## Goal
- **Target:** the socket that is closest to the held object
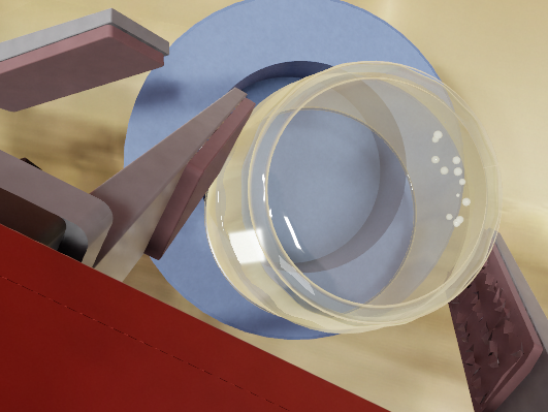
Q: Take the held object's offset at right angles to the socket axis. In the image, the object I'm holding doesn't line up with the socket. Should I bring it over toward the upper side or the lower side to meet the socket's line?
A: upper
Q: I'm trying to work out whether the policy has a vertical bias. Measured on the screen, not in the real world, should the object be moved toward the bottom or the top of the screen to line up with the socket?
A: Top
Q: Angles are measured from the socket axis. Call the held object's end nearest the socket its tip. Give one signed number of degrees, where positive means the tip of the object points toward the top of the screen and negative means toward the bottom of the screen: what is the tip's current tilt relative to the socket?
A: -5
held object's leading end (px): (314, 212)
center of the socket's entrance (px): (307, 167)
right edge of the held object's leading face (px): (416, 211)
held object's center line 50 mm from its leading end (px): (346, 201)
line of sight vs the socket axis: 12 deg
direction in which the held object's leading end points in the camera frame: [-0.23, 0.08, 0.97]
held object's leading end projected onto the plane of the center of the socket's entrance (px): (308, 211)
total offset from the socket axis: 16 mm
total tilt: 5 deg
